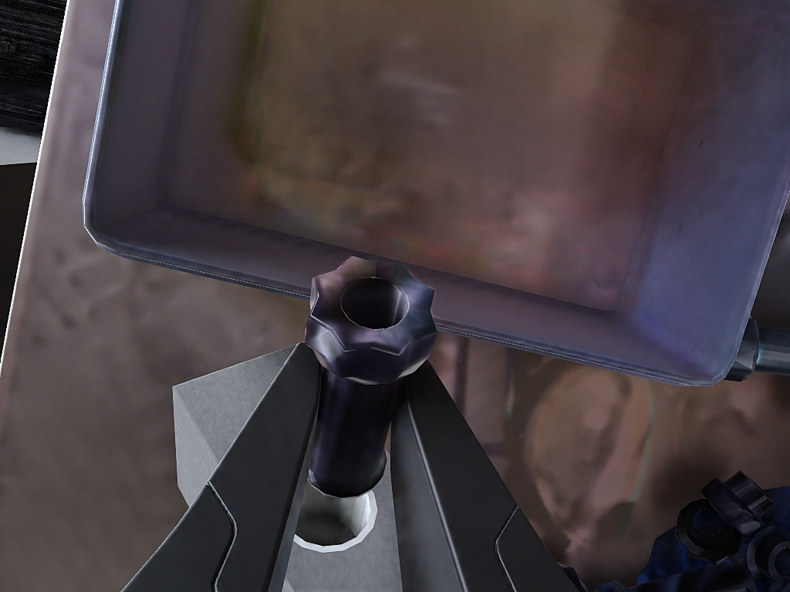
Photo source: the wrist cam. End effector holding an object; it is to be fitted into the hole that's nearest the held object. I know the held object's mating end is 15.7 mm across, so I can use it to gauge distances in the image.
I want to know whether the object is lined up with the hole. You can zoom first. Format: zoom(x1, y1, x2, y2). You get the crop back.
zoom(110, 132, 570, 592)
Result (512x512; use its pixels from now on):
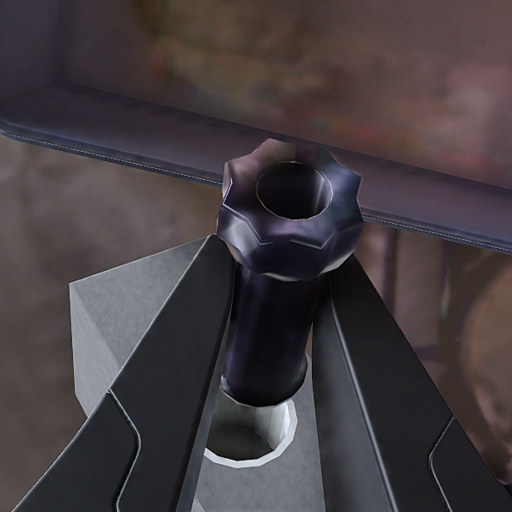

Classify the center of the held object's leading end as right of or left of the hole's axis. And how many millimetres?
right, 1.8 mm

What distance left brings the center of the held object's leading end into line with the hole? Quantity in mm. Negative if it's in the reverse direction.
1.8

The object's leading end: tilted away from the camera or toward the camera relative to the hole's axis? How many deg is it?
away, 7°

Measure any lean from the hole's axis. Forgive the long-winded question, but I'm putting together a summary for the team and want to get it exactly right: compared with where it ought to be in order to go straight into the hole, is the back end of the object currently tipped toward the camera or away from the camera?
Toward

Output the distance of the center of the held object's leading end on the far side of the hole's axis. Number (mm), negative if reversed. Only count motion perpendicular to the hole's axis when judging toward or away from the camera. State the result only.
-2.4

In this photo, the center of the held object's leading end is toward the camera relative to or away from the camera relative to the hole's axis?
toward

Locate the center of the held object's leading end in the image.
(259, 367)

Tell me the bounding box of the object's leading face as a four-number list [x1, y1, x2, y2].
[211, 327, 306, 410]

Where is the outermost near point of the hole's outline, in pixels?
(233, 460)

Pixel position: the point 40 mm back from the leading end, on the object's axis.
(288, 217)

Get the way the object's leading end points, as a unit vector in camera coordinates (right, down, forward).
[-0.15, 0.66, 0.74]

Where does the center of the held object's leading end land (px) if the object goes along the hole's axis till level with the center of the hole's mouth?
(248, 429)

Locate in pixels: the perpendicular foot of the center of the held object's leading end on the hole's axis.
(250, 354)
